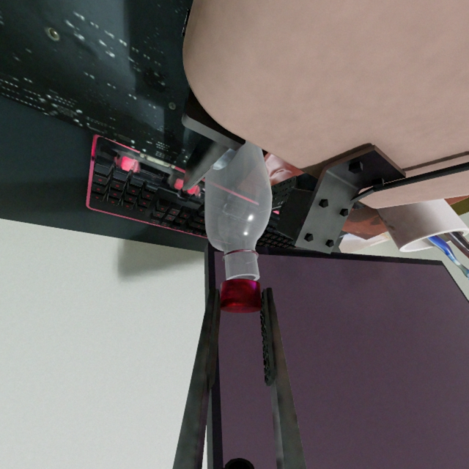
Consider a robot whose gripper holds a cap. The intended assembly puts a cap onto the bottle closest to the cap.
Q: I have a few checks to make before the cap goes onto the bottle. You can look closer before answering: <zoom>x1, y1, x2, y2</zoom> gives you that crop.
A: <zoom>180, 230, 280, 330</zoom>
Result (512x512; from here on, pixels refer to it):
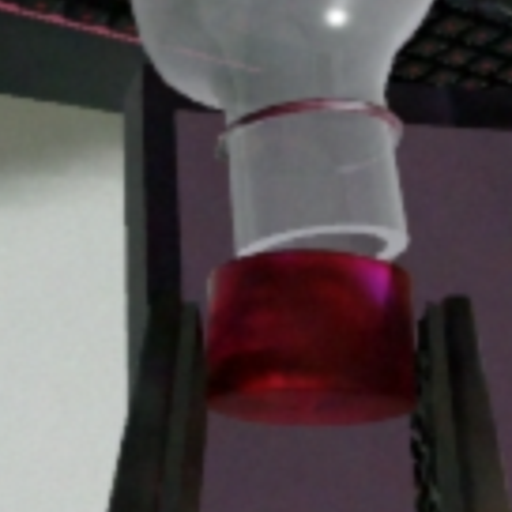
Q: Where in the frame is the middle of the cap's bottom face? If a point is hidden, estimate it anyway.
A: x=309, y=281
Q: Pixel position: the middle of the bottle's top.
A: x=322, y=252
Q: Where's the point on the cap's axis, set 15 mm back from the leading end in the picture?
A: x=309, y=388
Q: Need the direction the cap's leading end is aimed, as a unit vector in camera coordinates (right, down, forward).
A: [0.01, -0.85, 0.52]
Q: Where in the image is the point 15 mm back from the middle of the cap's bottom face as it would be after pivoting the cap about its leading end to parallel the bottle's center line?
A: x=321, y=388
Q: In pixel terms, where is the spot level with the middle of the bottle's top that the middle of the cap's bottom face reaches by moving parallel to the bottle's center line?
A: x=307, y=263
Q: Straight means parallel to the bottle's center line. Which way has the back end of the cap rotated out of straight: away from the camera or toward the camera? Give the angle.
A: Toward the camera, 2°
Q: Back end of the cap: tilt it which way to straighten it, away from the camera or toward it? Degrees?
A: Away from the camera, 2°
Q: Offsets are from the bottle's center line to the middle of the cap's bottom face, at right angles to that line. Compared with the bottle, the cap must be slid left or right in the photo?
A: Right
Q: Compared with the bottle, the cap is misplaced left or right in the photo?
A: Left
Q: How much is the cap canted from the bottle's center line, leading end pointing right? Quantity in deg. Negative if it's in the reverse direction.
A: 6
